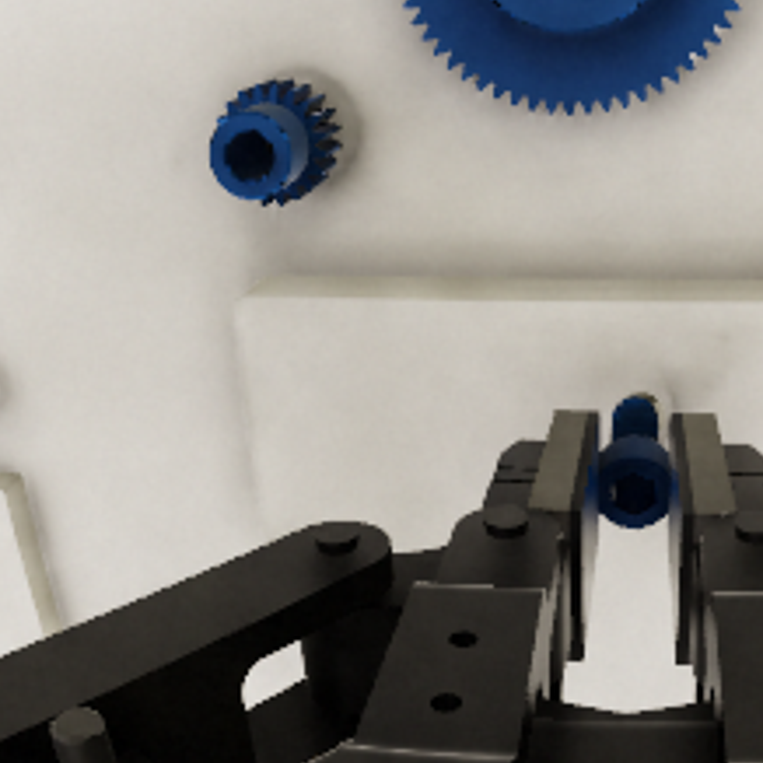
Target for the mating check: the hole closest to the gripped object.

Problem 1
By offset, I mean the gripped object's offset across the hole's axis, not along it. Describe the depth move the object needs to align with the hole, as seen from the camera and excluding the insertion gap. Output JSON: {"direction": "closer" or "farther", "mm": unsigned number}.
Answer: {"direction": "farther", "mm": 4}
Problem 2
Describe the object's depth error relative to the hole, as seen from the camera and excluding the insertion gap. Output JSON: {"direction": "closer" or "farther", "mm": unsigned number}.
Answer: {"direction": "closer", "mm": 4}
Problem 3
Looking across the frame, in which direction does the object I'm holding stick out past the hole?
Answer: To the left.
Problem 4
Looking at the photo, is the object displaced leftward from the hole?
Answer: Yes
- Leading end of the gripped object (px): [634, 416]
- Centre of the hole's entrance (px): [640, 416]
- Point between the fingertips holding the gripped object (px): [633, 489]
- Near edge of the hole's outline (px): [639, 393]
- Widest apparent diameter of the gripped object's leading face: 46 px
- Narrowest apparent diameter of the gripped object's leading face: 41 px
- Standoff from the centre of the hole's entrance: 8 mm
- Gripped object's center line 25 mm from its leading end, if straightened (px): [637, 484]
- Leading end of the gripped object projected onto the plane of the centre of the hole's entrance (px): [634, 398]
